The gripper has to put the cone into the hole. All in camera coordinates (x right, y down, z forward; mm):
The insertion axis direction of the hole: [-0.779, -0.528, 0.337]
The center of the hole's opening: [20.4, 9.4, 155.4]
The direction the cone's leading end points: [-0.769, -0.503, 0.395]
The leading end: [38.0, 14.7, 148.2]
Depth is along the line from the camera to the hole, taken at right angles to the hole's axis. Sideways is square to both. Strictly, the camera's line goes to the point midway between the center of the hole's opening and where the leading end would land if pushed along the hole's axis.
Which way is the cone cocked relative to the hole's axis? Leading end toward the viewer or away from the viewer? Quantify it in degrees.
away, 3.6 deg

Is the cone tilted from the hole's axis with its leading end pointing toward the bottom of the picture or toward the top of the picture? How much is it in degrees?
down, 1.0 deg

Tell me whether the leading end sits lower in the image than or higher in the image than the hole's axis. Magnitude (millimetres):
higher, 5 mm
